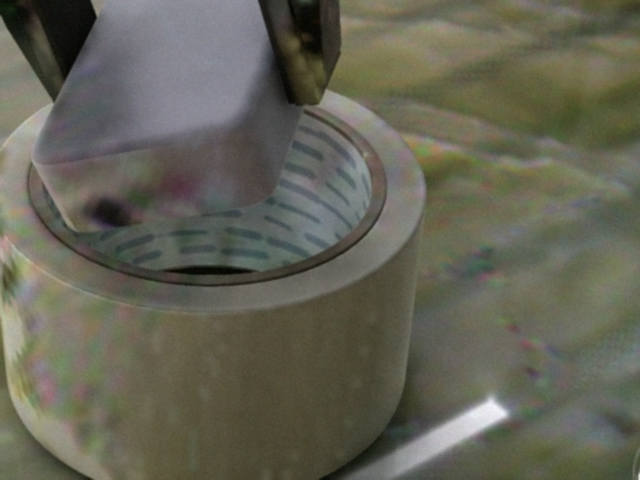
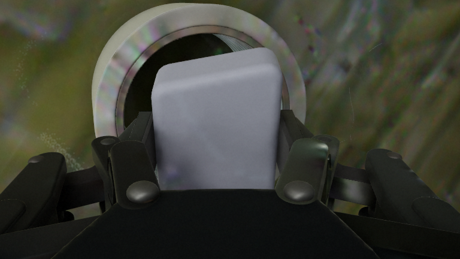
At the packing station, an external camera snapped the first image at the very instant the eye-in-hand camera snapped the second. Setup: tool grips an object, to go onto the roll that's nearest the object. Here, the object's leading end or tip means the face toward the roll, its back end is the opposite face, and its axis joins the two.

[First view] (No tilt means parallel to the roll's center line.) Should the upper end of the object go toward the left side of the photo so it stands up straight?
No

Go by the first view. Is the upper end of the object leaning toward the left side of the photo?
Yes

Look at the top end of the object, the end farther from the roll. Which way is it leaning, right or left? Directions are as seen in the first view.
Left

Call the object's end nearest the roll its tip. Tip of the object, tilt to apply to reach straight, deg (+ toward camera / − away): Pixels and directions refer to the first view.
8°

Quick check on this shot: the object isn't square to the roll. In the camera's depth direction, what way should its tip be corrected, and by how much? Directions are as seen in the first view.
Toward the camera, 8°
